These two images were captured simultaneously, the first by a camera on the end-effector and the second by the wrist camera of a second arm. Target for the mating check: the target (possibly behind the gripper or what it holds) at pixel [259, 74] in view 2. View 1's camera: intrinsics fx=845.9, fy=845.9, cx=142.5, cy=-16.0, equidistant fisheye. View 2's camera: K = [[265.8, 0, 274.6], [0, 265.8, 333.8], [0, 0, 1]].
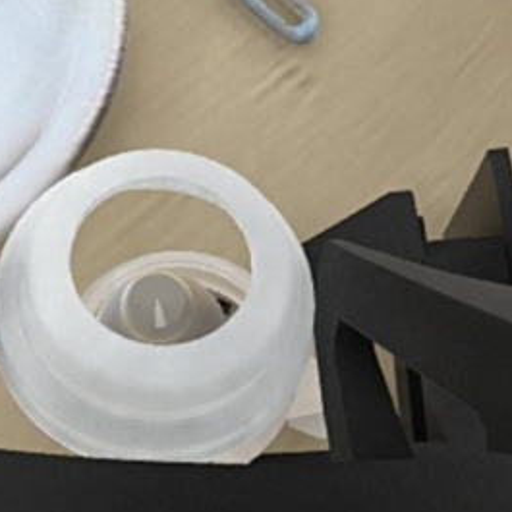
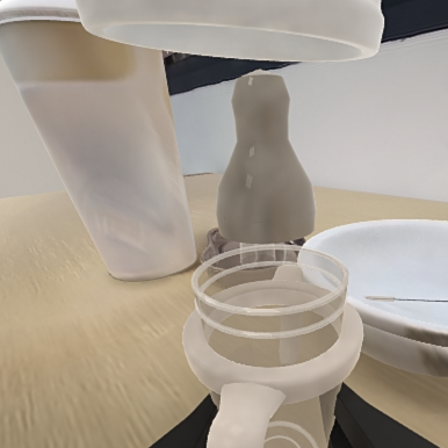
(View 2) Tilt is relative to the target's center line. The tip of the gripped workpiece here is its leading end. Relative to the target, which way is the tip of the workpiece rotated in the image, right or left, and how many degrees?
Left, 4 degrees
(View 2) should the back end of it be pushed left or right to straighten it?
left
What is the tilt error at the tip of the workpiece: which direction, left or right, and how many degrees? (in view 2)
Left, 4°
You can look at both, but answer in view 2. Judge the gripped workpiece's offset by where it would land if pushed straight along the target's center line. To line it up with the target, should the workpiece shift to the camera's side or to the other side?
the camera's side
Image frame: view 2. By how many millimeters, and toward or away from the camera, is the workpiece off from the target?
0.8 mm away from the camera.
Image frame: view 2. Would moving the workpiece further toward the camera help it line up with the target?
Yes
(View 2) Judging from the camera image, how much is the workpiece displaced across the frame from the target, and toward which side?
3.6 mm toward the left
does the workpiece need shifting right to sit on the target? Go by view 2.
yes
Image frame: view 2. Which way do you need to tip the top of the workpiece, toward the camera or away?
away
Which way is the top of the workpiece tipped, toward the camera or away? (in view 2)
toward
